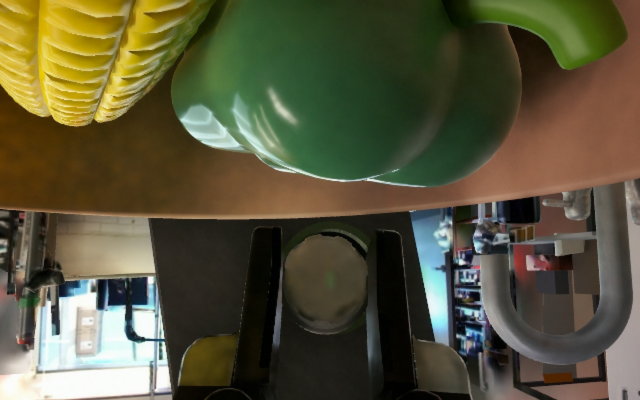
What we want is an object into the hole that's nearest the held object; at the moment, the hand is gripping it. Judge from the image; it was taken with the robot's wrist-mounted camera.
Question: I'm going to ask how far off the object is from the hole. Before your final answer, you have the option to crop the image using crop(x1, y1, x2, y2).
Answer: crop(210, 180, 400, 370)
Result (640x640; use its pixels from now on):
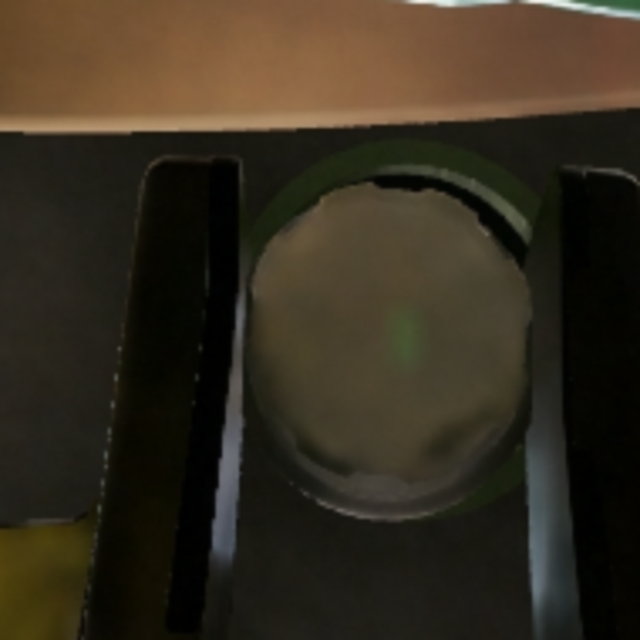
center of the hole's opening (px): [409, 327]
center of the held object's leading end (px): [386, 356]
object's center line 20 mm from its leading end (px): [386, 340]
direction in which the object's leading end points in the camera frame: [0.01, 0.22, 0.97]

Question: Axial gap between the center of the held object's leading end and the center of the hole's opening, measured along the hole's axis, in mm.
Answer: Unclear when looking along the axis: roughly 3 to 18 mm. A look from the side would settle it.
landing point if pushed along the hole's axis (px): [385, 350]
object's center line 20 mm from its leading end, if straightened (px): [389, 371]

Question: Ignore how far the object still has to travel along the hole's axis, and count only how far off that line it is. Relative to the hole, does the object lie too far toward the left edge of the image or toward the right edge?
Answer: It lies too far toward the left edge.

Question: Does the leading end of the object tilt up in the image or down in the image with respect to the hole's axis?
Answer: down

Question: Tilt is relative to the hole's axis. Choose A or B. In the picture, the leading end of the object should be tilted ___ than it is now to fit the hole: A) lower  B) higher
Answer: B

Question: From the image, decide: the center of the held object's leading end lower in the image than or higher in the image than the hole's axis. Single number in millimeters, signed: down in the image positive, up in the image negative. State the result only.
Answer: 2.0

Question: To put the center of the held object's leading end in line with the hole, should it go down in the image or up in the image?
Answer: up
